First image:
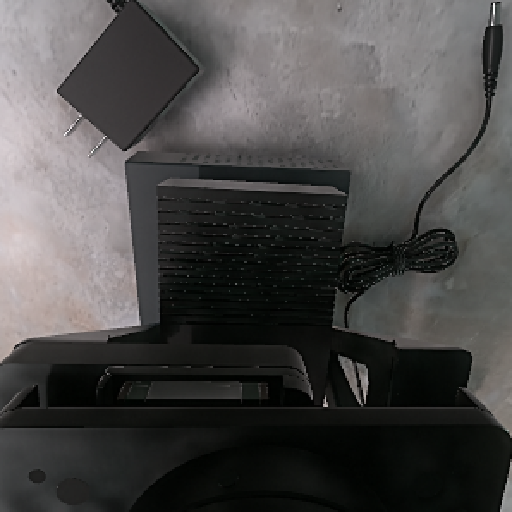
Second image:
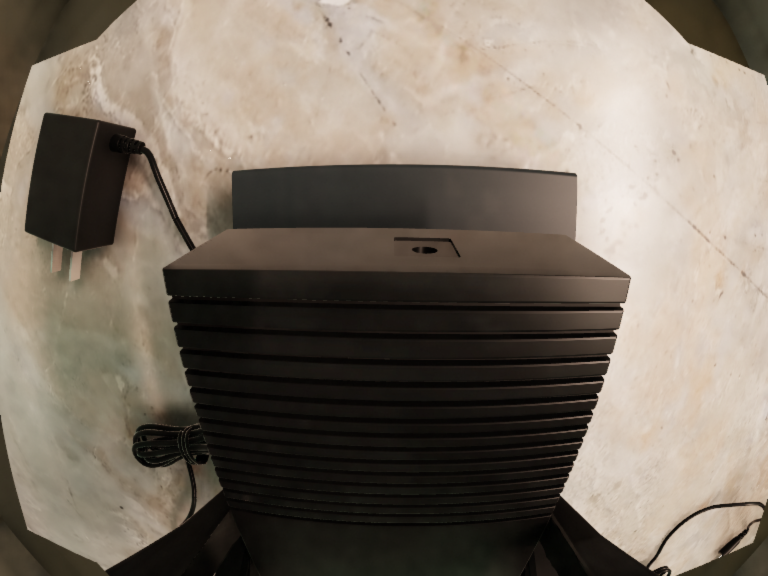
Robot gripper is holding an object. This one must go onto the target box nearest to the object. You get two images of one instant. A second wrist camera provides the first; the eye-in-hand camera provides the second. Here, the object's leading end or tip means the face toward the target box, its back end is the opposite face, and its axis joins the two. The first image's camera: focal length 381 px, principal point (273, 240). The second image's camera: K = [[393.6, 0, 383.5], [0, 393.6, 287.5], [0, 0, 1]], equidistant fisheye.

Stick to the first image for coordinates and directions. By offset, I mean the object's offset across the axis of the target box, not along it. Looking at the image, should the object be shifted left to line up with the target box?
Yes

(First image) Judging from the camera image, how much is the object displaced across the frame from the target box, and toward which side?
4.1 mm toward the right

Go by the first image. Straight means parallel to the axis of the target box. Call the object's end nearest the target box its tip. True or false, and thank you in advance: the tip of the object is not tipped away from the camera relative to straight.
False

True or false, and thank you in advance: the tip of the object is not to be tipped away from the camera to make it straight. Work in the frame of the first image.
True

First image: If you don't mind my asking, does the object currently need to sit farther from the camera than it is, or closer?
farther

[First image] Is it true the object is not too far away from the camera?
Yes
